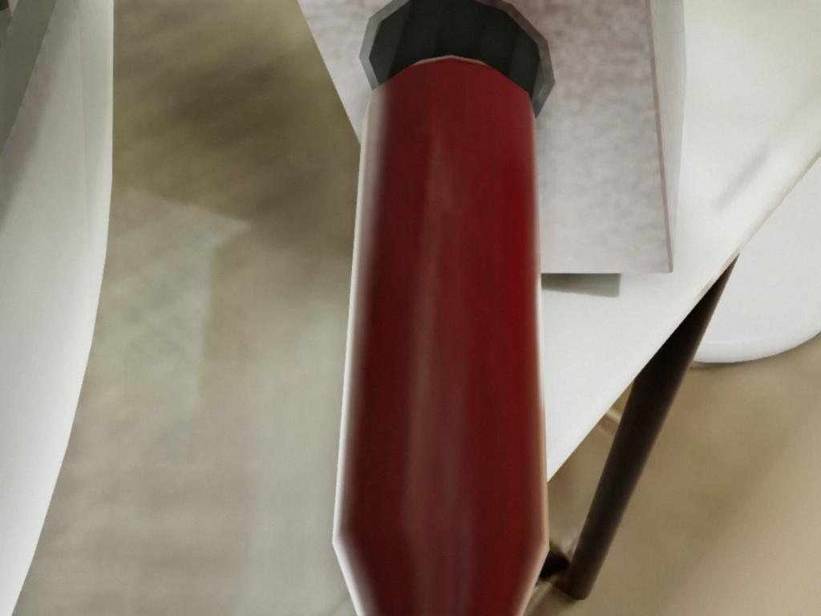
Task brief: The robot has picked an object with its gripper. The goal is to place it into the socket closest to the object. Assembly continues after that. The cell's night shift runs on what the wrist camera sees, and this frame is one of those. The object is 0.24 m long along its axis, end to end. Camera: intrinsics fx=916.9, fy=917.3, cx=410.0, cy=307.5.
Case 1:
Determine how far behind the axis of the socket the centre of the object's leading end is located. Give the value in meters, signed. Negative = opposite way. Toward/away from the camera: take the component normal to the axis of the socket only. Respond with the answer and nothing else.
0.0026

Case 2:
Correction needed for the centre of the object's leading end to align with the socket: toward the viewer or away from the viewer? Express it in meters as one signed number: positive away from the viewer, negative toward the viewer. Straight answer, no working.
-0.0026

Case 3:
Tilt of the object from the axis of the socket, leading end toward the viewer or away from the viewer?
Toward

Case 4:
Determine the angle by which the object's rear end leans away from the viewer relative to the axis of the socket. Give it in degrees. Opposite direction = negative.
5.8

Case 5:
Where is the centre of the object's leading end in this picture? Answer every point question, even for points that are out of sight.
(449, 94)

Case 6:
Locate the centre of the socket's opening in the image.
(455, 69)

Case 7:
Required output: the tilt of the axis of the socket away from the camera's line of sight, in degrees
42.6°

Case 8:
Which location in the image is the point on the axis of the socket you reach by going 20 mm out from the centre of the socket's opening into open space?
(422, 192)

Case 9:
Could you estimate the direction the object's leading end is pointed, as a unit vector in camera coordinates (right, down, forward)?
[0.04, -0.90, 0.44]

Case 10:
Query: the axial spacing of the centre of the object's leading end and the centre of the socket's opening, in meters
0.0016 m

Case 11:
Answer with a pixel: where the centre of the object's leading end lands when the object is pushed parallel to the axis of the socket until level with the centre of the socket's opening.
(452, 85)
